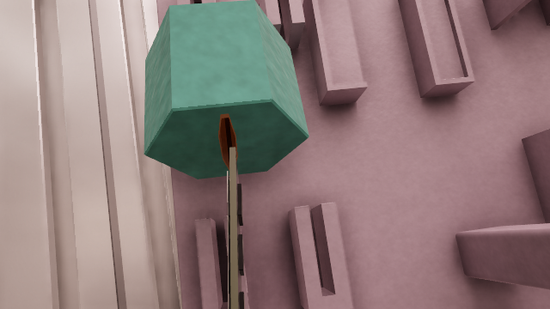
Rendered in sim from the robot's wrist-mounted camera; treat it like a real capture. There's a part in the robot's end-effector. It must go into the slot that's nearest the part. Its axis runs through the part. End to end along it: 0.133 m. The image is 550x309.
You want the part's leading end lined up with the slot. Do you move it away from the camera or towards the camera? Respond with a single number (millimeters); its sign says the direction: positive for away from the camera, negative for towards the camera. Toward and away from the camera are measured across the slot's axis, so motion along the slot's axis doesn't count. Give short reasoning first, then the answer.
Leading end at [235, 170], slot at [228, 146]
Gap along the axis ≈ 8.5 mm
Pushed straight in, it lands at [232, 145]
Its miss has a component of 0.6 px towards the camera
Scale that way ≈ 1.57 px/mm
Offset = 0.6 / 1.57 = 0.4 mm
Answer: 0.4
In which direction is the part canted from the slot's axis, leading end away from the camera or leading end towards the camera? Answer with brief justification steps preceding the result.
Leading end at [235, 170]
30 mm back along its center line: [237, 276]
If it were straight, that would be at [246, 274]
The difference has a component of 0.8 px away from the camera
At about 0.65 px/mm, that's 0.8 / 0.65 = 1.2 mm
Its back end leans asin(1.2 / 30) = 2° that way, so its leading end points towards the camera
Answer: Towards
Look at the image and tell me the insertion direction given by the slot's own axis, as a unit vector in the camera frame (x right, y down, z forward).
[-0.15, -0.88, 0.45]
